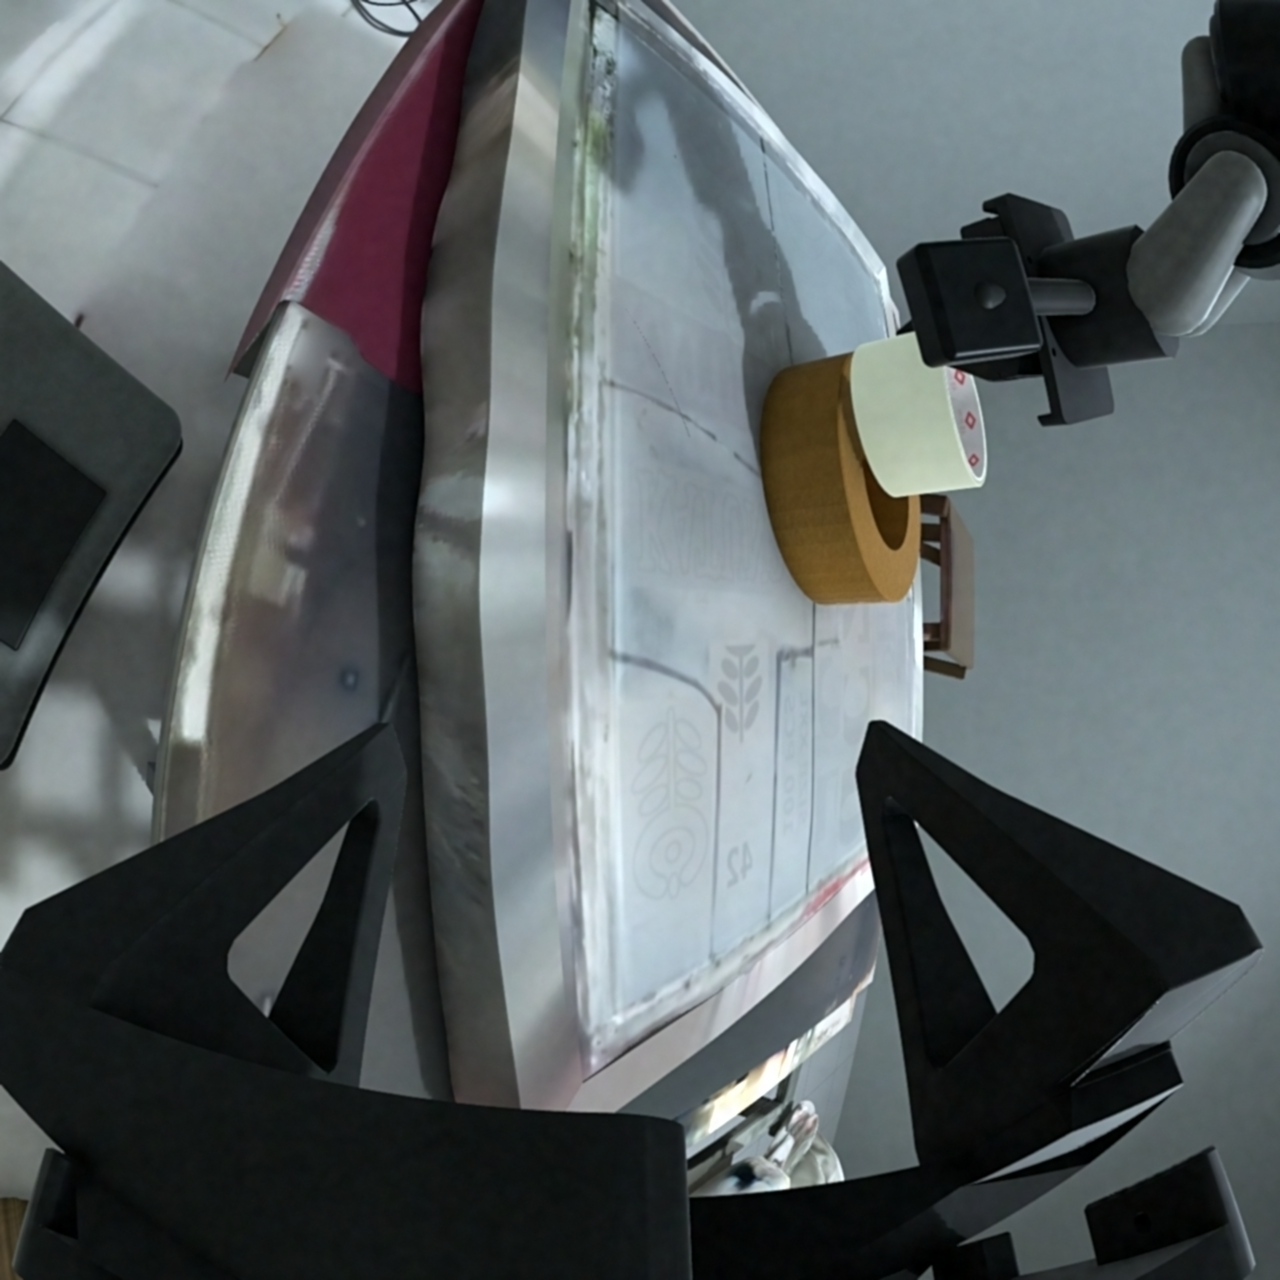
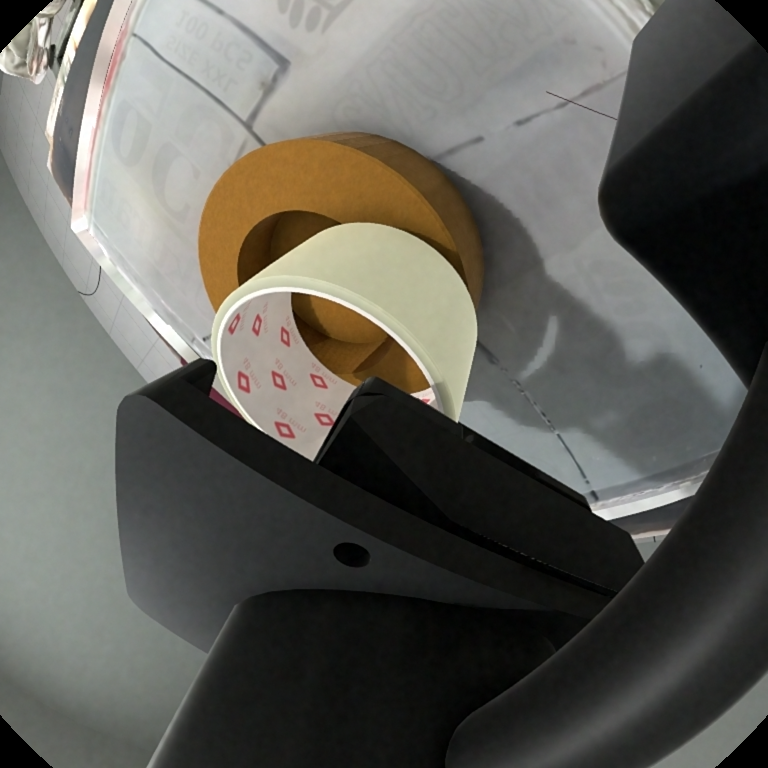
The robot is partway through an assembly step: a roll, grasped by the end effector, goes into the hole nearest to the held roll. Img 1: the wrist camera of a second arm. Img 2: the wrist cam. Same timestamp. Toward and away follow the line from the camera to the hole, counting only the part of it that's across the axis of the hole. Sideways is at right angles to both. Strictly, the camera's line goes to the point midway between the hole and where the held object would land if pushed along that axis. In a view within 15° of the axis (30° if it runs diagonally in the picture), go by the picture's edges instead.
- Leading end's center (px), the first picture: (882, 420)
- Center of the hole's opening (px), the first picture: (887, 475)
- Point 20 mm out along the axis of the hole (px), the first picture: (920, 471)
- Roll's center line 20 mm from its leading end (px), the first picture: (916, 413)
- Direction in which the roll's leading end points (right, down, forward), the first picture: [-0.74, 0.02, 0.67]
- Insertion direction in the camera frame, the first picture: [-0.77, 0.02, 0.64]
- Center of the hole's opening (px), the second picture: (309, 301)
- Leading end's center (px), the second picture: (372, 323)
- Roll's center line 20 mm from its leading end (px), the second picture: (352, 351)
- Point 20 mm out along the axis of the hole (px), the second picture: (285, 324)
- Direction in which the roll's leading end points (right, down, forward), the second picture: [0.32, -0.64, 0.70]
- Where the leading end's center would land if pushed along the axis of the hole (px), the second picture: (379, 314)
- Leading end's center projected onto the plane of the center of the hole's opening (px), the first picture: (869, 422)
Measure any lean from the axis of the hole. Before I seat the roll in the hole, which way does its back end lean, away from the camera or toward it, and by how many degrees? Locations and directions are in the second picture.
Toward the camera, by 2.6 degrees.
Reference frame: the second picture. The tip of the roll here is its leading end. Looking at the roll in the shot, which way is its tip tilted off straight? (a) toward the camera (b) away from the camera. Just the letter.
b
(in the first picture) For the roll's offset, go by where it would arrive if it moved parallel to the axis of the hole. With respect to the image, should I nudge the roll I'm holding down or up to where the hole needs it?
down
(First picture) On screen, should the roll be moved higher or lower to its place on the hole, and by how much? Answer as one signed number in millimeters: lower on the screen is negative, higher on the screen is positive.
-31 mm
